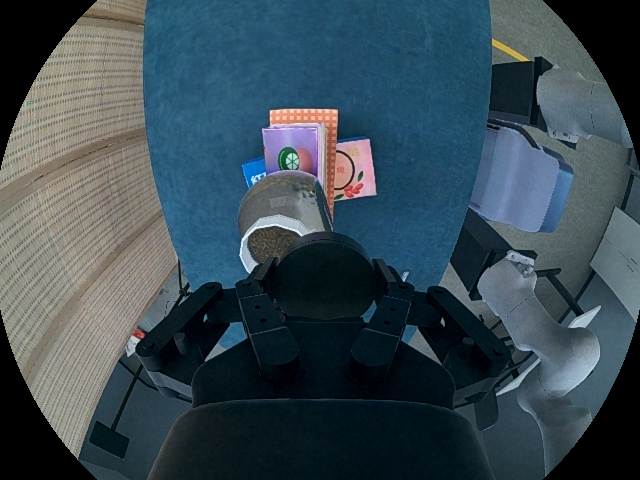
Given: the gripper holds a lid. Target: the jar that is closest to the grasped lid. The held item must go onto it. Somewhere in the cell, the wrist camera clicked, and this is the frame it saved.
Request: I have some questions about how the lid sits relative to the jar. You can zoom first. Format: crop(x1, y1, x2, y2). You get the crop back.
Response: crop(240, 130, 510, 400)
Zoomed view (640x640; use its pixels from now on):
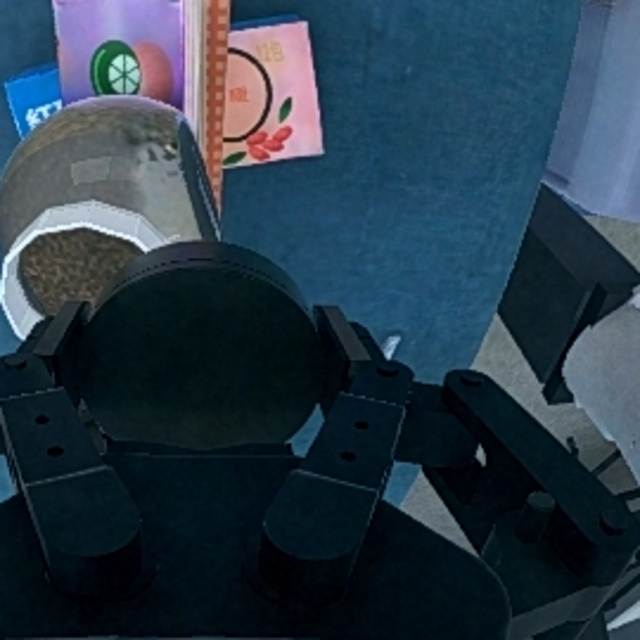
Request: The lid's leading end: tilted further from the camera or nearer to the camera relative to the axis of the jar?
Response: further
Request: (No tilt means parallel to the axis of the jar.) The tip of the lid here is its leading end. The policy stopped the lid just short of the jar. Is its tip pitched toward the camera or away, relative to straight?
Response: Its tip is pitched away from the camera.
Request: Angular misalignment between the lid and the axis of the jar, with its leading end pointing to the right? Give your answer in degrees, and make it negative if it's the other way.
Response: 1
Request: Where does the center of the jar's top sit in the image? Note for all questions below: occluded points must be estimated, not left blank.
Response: (87, 306)
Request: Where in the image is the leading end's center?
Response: (201, 346)
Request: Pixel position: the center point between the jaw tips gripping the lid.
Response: (201, 335)
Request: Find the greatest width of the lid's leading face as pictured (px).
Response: 228
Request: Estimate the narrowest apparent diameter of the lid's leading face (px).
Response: 192
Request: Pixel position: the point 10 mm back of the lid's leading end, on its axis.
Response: (200, 367)
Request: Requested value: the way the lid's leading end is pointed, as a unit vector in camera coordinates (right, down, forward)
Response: [0.03, -0.40, 0.92]
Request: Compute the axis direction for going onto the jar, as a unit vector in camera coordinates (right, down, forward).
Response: [0.03, -0.53, 0.85]
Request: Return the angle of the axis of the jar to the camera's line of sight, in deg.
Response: 39
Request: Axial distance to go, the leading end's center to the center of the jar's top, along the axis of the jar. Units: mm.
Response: 15 mm
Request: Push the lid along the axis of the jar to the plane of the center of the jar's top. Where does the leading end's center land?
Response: (201, 315)
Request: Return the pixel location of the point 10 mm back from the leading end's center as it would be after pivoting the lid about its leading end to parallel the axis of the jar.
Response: (200, 371)
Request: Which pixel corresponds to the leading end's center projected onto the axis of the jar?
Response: (78, 337)
